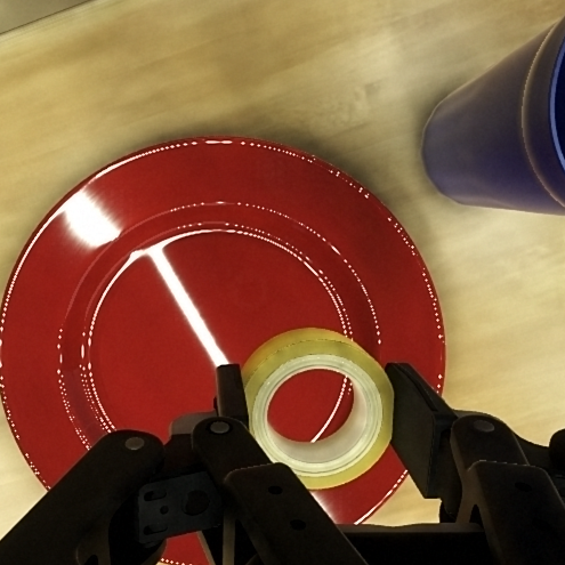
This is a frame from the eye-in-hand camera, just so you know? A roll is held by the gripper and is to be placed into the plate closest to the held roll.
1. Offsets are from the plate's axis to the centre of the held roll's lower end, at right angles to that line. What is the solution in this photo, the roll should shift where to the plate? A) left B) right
A

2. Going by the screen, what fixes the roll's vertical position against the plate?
Bring it lower

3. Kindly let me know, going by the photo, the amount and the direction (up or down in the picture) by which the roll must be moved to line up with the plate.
Down, 34.0 mm

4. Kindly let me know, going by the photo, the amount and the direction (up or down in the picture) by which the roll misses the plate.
Up, 34.0 mm
